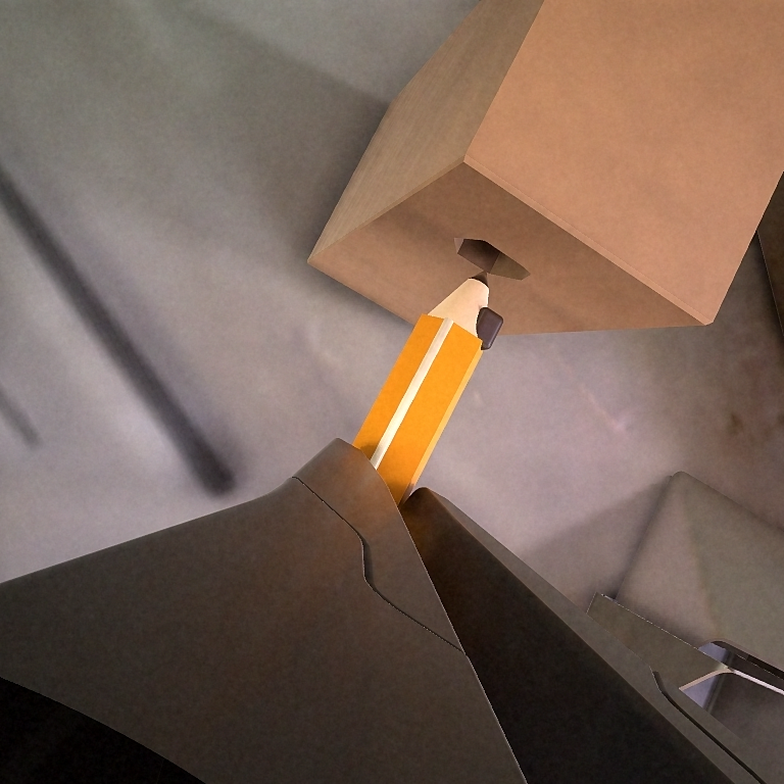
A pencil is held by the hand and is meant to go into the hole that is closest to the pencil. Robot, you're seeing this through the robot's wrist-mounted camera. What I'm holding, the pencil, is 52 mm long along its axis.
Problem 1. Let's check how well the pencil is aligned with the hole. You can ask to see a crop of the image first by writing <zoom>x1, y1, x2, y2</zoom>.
<zoom>290, 200, 620, 530</zoom>
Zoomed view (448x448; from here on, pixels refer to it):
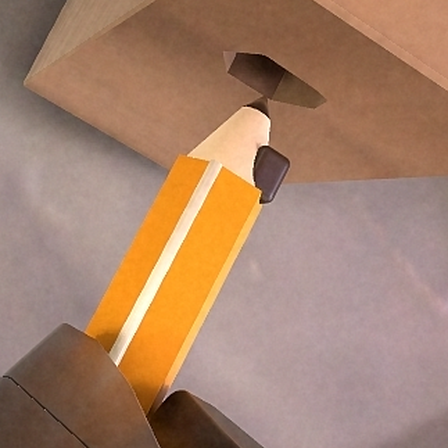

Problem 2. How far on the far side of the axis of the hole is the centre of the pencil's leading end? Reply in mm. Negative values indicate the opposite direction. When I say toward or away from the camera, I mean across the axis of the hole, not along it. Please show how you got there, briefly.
Leading end at (266, 94), hole at (271, 80)
Gap along the axis ≈ 1.4 mm
Pushed straight in, it lands at (272, 81)
Its miss has a component of 0.6 px further from the camera
Scale that way ≈ 3.21 px/mm
Offset = 0.6 / 3.21 = 0.2 mm
Final answer: 0.2

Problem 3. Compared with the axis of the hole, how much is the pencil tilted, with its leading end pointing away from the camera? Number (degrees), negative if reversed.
4

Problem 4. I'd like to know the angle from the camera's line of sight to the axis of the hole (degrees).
72 degrees

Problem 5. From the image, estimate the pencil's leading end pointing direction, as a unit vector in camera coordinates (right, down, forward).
[0.46, -0.87, 0.16]

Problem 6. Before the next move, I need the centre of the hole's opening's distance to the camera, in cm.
9.8 cm

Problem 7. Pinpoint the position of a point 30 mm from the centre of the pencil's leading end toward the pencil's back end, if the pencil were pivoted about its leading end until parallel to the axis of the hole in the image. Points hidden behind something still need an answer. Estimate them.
(129, 367)
